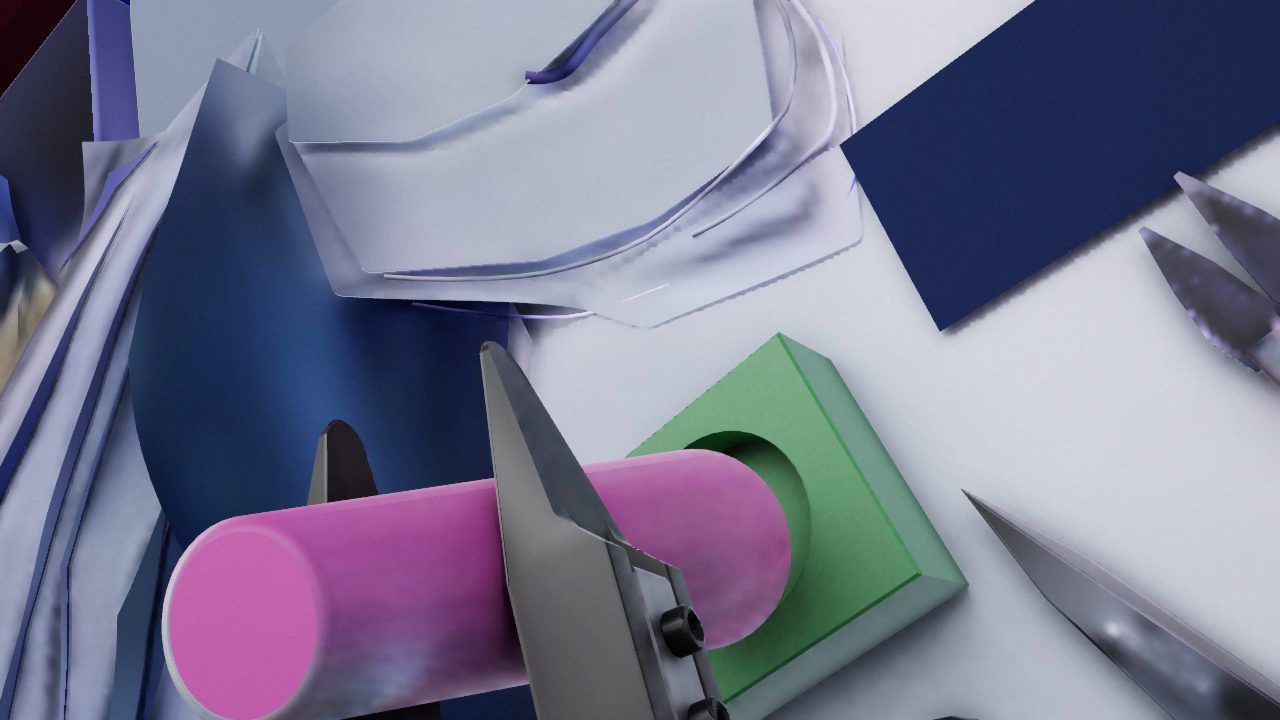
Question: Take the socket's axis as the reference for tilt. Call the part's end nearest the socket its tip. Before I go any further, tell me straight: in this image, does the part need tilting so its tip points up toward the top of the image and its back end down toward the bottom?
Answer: No
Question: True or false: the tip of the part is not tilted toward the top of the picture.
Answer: False
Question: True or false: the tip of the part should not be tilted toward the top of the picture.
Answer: True
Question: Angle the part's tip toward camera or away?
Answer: toward
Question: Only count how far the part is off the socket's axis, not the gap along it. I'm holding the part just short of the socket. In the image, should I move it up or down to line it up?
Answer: up
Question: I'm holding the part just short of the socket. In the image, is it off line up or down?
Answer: down
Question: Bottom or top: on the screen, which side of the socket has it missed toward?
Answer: bottom
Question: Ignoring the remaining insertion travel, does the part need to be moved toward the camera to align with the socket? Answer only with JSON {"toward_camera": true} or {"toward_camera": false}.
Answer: {"toward_camera": false}
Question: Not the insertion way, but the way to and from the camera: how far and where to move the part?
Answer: 8.1 mm farther from the camera
